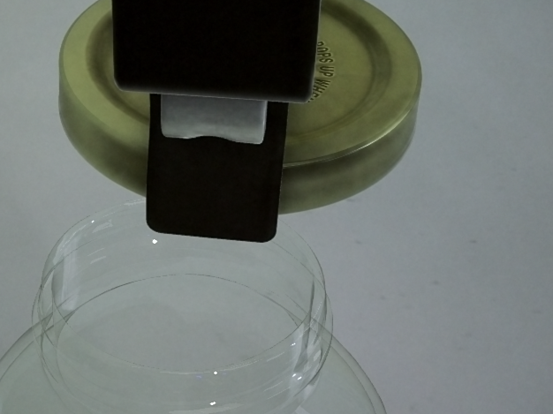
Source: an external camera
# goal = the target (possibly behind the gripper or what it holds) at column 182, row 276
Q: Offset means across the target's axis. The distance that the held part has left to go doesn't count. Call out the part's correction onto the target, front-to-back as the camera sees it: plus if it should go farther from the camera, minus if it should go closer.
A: +0.6 mm
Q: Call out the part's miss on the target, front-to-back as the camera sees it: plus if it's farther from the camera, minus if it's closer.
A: -0.6 mm
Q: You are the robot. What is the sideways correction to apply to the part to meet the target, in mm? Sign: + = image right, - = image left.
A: -9.4 mm
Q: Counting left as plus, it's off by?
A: -9.4 mm
